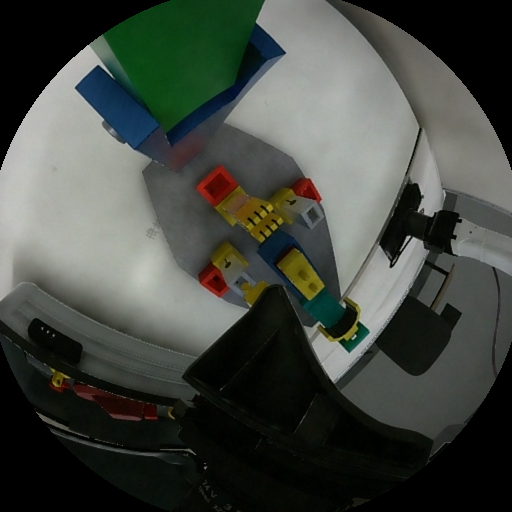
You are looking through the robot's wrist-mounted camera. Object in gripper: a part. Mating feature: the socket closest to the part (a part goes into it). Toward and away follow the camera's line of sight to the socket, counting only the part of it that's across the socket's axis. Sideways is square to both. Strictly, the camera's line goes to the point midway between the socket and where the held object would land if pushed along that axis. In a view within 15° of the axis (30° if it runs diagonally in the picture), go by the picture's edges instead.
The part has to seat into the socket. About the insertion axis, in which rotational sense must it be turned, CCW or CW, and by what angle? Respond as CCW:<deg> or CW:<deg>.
CCW:11
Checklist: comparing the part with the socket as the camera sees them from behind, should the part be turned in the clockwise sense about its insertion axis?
No
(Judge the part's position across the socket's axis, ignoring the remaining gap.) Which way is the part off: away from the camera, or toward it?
toward
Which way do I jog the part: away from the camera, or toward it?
away
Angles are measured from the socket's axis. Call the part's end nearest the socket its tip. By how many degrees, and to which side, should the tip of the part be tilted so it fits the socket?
15° to the right
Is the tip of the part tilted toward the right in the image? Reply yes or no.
no
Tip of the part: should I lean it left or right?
Right.
